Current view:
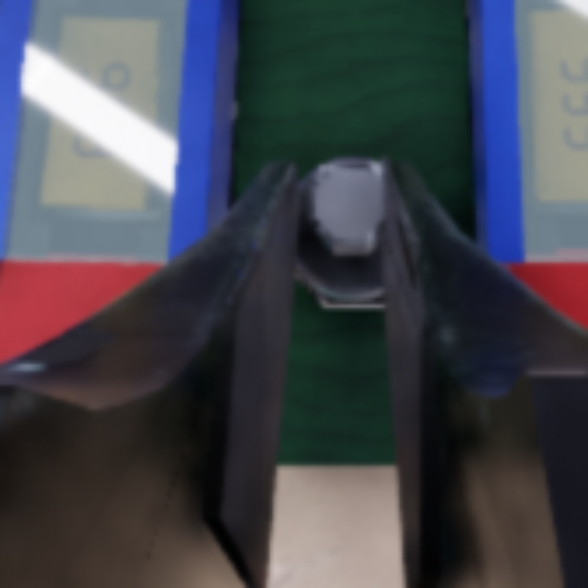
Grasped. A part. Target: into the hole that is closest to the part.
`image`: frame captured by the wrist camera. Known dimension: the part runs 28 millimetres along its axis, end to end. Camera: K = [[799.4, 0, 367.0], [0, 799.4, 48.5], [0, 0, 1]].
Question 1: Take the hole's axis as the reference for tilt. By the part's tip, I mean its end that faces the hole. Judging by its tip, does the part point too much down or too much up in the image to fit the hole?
down
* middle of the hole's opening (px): (353, 235)
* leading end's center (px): (354, 235)
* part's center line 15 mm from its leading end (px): (352, 219)
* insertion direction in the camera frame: [0.01, 0.22, 0.97]
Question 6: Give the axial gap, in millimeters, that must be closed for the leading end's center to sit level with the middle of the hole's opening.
Can't tell exactly when looking along the axis: about 0 to 16 mm. A side view would help.
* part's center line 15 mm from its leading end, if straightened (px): (352, 235)
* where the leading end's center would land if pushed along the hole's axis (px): (355, 235)
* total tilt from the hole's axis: 11.6°
